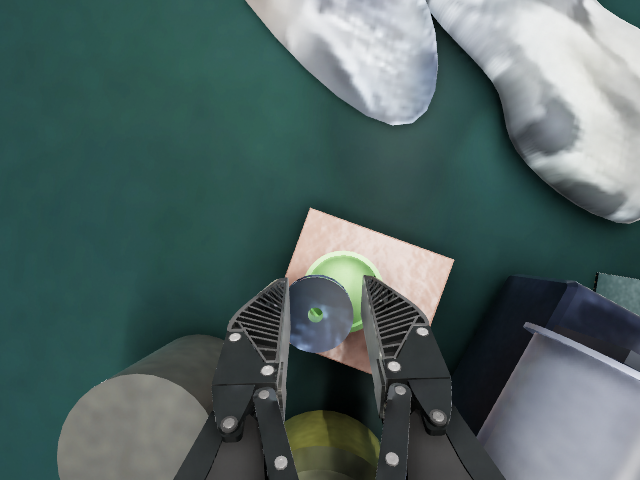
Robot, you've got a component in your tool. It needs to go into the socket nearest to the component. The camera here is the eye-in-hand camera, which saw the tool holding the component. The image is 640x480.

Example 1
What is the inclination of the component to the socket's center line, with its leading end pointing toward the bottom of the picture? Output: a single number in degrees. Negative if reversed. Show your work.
Leading end at (316,309)
10 mm back along its center line: (315,313)
If it were straight, that would be at (315,312)
The difference has a component of 0.7 px toward the bottom of the picture
At about 1.84 px/mm, that's 0.7 / 1.84 = 0.4 mm
Its back end leans asin(0.4 / 10) = 2° that way, so its leading end points toward the top of the picture
Final answer: -2
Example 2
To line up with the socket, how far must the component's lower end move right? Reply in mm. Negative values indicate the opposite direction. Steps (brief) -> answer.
Leading end at (316,309), socket at (342,291)
Gap along the axis ≈ 8.4 mm
Pushed straight in, it lands at (316,307)
Its miss has a component of 25.9 px left
Scale that way ≈ 1.69 px/mm
Offset = 25.9 / 1.69 = 15.3 mm
Final answer: 15.3
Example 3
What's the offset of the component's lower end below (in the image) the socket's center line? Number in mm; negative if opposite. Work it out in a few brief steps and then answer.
Leading end at (316,309), socket at (342,291)
Gap along the axis ≈ 8.4 mm
Pushed straight in, it lands at (316,307)
Its miss has a component of 15.4 px toward the bottom of the picture
Scale that way ≈ 1.69 px/mm
Offset = 15.4 / 1.69 = 9.1 mm
Final answer: 9.1
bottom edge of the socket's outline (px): (342,328)
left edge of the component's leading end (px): (280,309)
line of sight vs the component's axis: 12 degrees
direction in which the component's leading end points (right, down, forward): [0.02, -0.02, 1.00]
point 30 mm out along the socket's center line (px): (344,298)
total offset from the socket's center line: 17.9 mm
